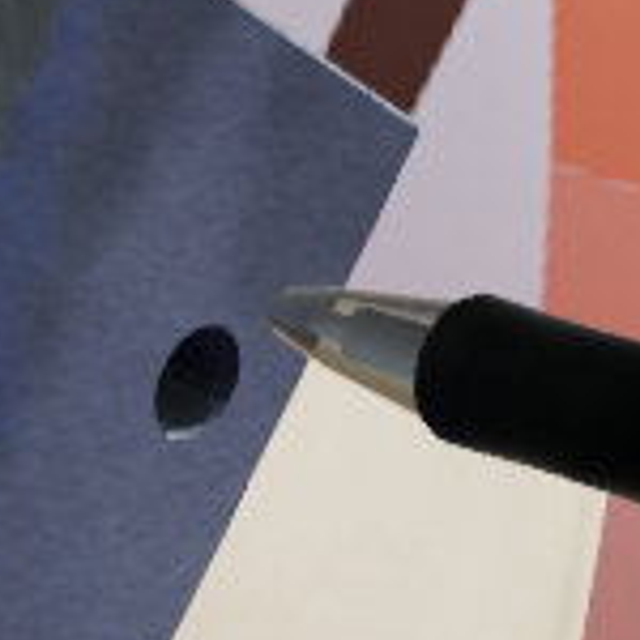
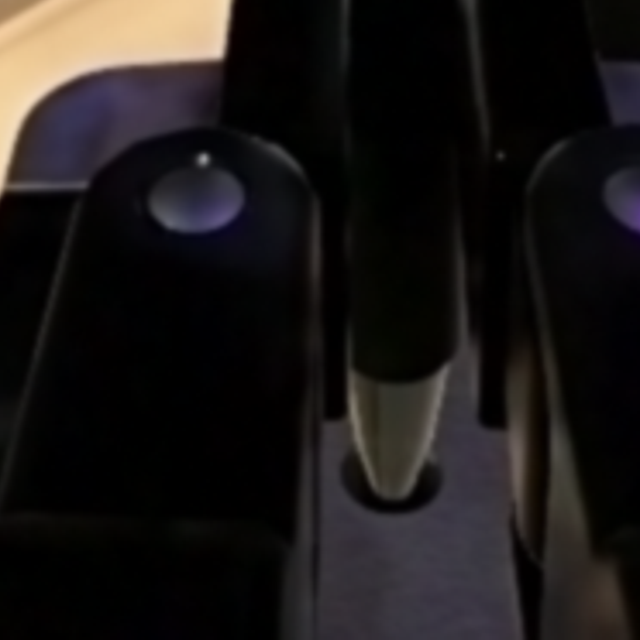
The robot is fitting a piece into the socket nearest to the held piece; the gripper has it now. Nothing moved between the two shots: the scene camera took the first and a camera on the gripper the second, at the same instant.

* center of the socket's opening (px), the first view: (197, 382)
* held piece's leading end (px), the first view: (284, 312)
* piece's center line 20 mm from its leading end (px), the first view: (491, 375)
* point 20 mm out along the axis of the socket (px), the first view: (386, 475)
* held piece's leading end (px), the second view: (392, 482)
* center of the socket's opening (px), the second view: (391, 473)
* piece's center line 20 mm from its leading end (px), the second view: (395, 307)
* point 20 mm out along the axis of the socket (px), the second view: (394, 293)
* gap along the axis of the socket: 7.0 mm
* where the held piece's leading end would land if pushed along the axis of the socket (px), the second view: (391, 546)
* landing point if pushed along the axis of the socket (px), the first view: (219, 282)
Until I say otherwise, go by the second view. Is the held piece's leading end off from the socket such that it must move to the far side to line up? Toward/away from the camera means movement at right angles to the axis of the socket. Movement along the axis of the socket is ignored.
yes
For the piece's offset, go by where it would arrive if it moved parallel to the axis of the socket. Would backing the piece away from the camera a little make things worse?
No
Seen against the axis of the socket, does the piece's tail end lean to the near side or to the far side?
near side
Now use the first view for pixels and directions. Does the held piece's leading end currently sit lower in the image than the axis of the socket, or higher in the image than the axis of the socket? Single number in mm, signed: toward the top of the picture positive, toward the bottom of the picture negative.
7.9
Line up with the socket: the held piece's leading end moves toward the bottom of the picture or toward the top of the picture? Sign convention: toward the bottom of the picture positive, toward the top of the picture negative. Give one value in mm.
7.9
